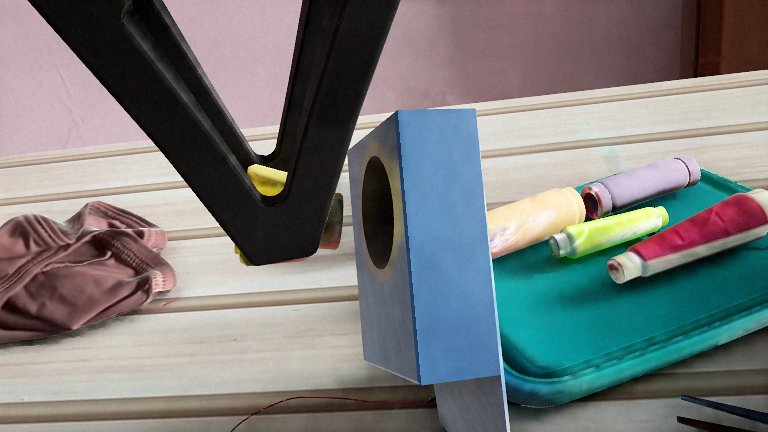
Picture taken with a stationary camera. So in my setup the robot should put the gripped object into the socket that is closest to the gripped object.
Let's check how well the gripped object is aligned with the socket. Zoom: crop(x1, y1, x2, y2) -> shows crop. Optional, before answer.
crop(210, 100, 460, 350)
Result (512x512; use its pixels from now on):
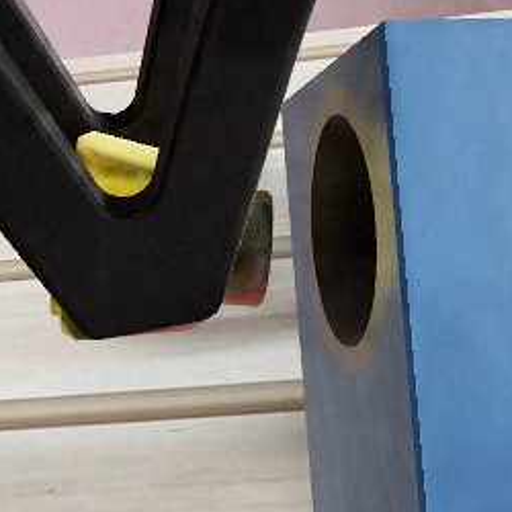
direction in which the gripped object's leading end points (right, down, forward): [0.98, 0.06, 0.17]
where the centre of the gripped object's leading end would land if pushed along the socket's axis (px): [338, 245]
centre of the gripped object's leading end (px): [266, 249]
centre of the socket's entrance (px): [341, 232]
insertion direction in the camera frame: [0.96, -0.06, 0.28]
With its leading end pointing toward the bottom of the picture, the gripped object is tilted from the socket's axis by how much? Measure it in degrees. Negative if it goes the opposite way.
7
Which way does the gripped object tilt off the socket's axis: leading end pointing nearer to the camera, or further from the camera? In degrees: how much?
6 deg nearer
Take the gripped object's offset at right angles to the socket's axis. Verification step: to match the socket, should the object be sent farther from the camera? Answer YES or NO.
NO
